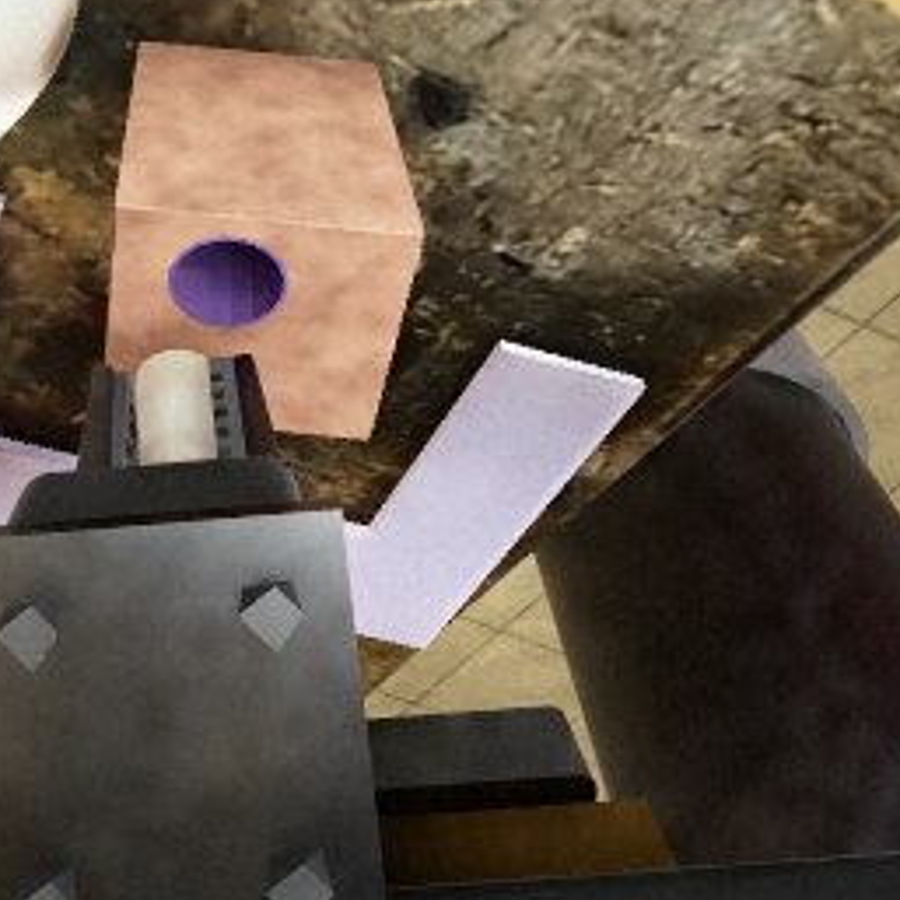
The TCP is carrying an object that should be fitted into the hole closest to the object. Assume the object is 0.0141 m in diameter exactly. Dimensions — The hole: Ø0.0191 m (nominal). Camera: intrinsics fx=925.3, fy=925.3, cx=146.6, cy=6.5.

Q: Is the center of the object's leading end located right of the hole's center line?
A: no

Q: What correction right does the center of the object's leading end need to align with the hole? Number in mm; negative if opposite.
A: 8

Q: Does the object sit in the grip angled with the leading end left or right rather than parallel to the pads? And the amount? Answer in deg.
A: 1 deg right

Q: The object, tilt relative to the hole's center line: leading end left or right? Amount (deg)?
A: 4 deg left

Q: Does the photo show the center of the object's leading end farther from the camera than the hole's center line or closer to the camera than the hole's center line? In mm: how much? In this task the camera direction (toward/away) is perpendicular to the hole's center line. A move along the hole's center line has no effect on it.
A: 11 mm farther

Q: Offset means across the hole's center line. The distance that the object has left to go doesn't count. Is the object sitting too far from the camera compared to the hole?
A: Yes

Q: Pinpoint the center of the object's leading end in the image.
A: (177, 381)

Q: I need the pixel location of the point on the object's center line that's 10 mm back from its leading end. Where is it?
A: (179, 430)

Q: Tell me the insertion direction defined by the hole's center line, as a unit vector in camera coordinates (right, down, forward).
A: [0.07, -0.46, 0.88]

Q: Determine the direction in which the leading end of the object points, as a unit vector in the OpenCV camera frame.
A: [0.00, -0.42, 0.91]

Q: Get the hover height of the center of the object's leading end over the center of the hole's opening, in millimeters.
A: 11

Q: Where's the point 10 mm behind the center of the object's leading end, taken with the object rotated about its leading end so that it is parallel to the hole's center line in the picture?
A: (175, 432)

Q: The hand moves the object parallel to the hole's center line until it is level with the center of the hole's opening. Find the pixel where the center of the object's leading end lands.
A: (179, 329)

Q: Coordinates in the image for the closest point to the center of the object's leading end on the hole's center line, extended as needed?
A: (228, 334)
